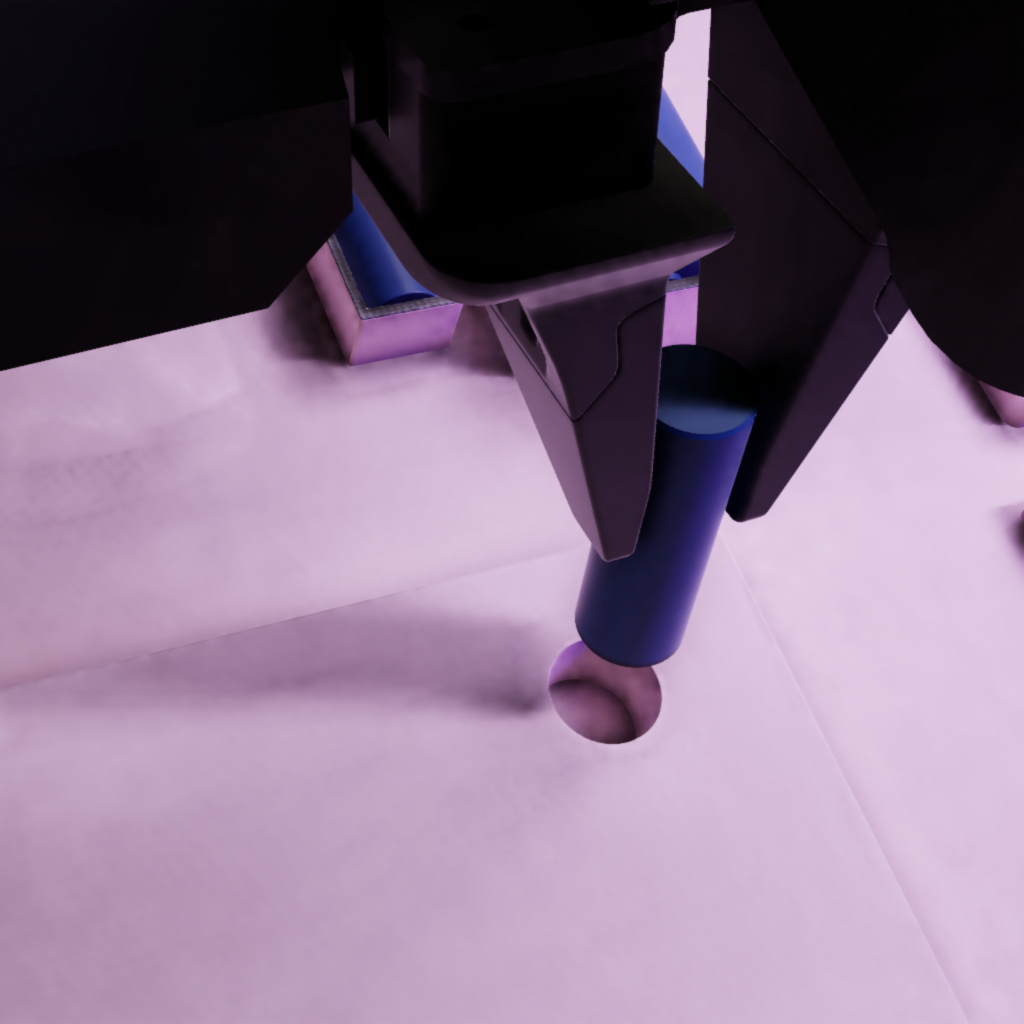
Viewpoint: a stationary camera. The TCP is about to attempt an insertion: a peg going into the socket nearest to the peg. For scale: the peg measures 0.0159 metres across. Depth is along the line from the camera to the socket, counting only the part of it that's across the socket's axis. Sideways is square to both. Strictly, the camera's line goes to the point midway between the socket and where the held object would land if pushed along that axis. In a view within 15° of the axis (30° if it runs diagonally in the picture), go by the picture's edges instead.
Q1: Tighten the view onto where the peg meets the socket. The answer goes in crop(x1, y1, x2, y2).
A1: crop(340, 240, 880, 780)
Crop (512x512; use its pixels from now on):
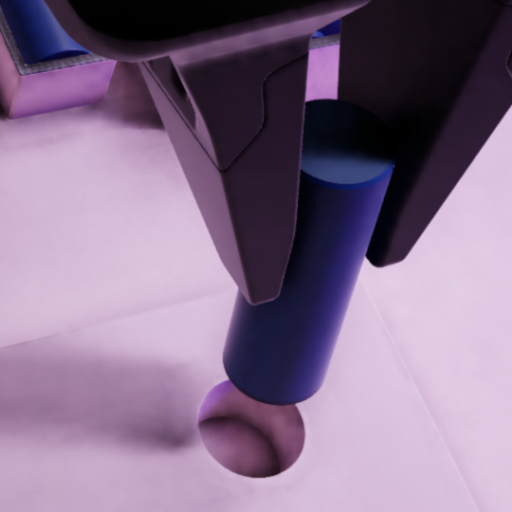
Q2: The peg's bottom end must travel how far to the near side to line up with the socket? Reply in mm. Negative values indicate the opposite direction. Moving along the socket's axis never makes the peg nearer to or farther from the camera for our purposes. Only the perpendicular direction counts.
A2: +3.0
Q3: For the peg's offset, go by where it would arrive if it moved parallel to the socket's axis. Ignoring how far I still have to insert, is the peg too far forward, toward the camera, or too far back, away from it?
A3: It's too far back.
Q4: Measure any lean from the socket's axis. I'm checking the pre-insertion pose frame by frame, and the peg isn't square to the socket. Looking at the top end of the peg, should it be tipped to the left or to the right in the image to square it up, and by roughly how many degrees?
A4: To the right, about 9°
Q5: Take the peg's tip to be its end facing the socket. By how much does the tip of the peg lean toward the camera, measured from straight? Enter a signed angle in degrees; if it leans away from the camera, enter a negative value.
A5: 3°
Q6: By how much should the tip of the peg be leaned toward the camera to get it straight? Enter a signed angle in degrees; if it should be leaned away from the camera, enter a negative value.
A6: -3°
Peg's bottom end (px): [274, 363]
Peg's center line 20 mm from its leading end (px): [297, 281]
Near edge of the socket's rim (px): [227, 468]
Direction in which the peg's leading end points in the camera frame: [-0.12, 0.63, 0.77]
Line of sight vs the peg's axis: 37 degrees
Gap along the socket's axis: 14.1 mm
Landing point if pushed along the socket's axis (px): [249, 406]
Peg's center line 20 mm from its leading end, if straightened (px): [313, 296]
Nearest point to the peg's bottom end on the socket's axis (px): [276, 384]
